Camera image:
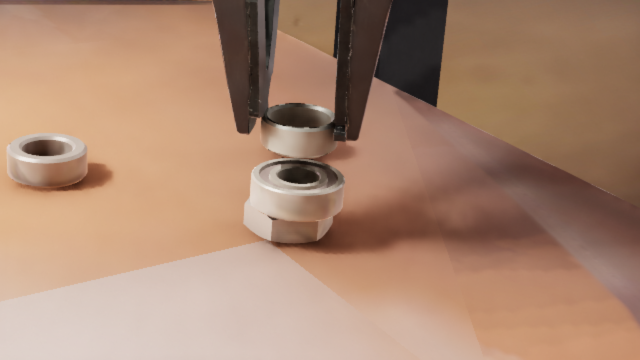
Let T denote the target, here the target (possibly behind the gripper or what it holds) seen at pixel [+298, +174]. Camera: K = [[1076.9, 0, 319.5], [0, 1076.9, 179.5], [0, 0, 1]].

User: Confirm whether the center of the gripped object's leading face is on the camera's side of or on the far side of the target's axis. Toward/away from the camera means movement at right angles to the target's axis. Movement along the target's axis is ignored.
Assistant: far side

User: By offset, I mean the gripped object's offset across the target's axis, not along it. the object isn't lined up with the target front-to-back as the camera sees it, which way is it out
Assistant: back, away from the camera

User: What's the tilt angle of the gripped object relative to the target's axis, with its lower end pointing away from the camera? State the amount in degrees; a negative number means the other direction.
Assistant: 1

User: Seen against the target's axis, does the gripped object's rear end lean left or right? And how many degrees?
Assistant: 0°

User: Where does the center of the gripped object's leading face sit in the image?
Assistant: (298, 144)

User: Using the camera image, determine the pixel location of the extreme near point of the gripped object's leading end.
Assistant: (297, 158)

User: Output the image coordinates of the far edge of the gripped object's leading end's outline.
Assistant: (299, 130)

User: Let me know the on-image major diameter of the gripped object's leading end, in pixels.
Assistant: 77 px

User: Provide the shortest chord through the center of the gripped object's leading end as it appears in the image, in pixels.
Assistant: 29 px

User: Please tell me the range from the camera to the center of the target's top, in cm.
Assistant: 24.7 cm

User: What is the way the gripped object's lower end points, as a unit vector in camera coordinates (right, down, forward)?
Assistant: [-0.07, 0.91, 0.40]

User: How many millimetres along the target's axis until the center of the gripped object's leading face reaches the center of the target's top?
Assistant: 6.8 mm

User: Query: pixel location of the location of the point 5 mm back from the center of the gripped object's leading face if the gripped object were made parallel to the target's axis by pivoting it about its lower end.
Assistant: (300, 123)

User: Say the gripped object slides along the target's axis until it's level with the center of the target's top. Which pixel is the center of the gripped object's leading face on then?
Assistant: (297, 171)
